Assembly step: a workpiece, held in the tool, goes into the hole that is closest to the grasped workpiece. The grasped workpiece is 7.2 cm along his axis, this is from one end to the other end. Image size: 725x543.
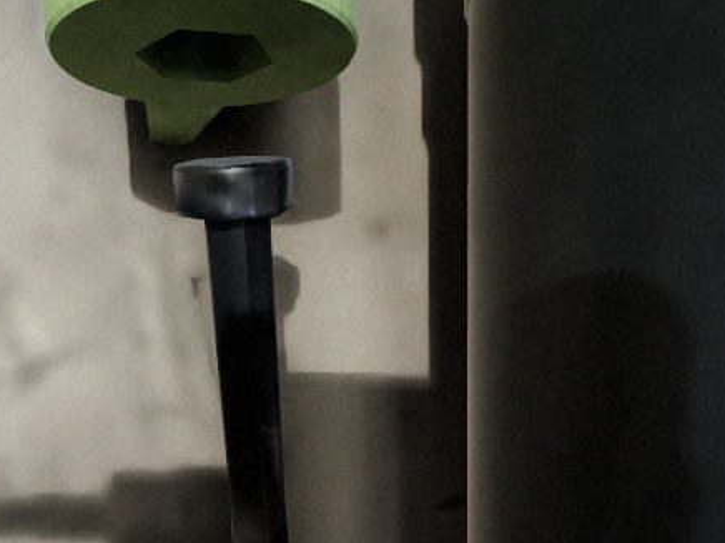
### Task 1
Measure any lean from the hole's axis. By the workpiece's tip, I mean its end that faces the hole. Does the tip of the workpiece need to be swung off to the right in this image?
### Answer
Yes.

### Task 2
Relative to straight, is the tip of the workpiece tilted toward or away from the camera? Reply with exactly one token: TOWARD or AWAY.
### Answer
TOWARD

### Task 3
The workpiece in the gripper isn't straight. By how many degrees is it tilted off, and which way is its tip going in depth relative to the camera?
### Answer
17.9°, tip toward the camera

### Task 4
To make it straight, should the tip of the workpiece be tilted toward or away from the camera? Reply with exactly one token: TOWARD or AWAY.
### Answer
AWAY

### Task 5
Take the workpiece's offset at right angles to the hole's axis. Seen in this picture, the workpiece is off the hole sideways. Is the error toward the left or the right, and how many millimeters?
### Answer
Toward the right, 2 mm

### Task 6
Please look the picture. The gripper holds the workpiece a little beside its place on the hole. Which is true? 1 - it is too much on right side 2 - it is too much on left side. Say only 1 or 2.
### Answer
1

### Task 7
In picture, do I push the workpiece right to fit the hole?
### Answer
No
